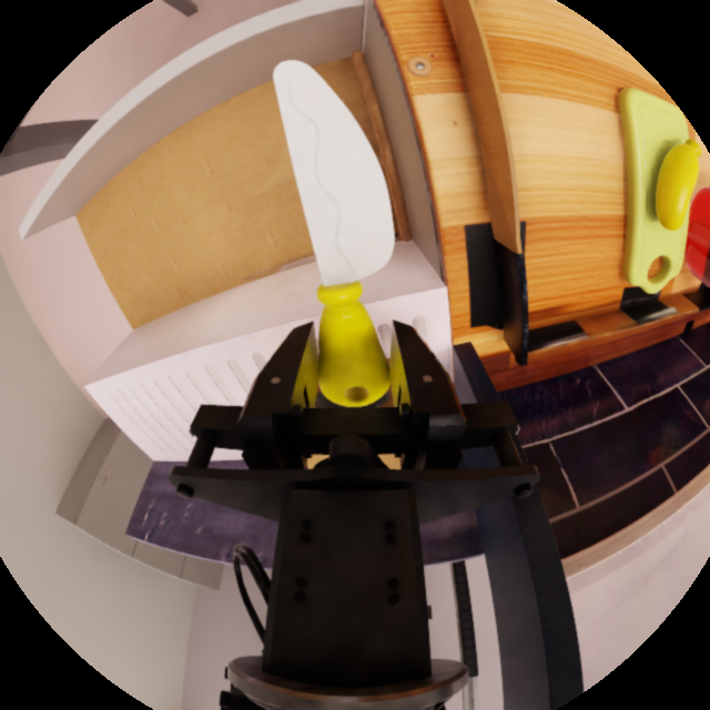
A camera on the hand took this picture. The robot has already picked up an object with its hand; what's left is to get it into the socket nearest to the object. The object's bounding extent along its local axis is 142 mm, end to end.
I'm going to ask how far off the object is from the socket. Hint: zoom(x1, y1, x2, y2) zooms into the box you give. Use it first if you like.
zoom(130, 130, 490, 490)
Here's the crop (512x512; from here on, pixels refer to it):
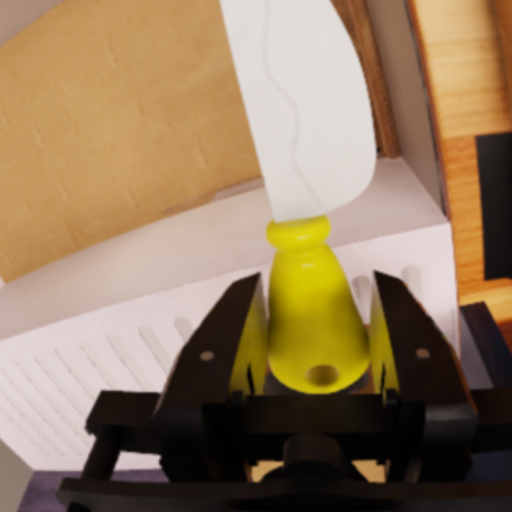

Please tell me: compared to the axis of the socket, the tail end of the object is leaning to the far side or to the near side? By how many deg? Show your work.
If it were straight, the object would be seen about 43° from end-on
It's seen about 45° from end-on
Its tail end leans 45 - 43 = 2° to the far side, so its leading end points to the near side
Final answer: Far side, 2°

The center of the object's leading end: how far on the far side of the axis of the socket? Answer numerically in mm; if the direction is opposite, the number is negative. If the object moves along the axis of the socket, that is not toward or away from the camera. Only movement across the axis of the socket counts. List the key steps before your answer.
Leading end at [324, 387], socket at [314, 380]
Gap along the axis ≈ 2.6 mm
Pushed straight in, it lands at [324, 392]
Its miss has a component of 12.8 px to the near side
Scale that way ≈ 2.1 px/mm
Offset = 12.8 / 2.1 = 6.1 mm
Final answer: -6.1

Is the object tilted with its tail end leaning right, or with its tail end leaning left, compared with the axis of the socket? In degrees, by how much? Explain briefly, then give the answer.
Leading end at [324, 387]
50 mm back along its center line: [304, 252]
If it were straight, that would be at [316, 254]
The difference has a component of 12.0 px left
At about 3.83 px/mm, that's 12.0 / 3.83 = 3.1 mm
Its tail end leans asin(3.1 / 50) = 4° that way, so its leading end points right
Final answer: Left, 4°

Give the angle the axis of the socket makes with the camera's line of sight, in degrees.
44°

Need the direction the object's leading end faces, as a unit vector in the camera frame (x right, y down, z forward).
[0.11, 0.81, 0.58]
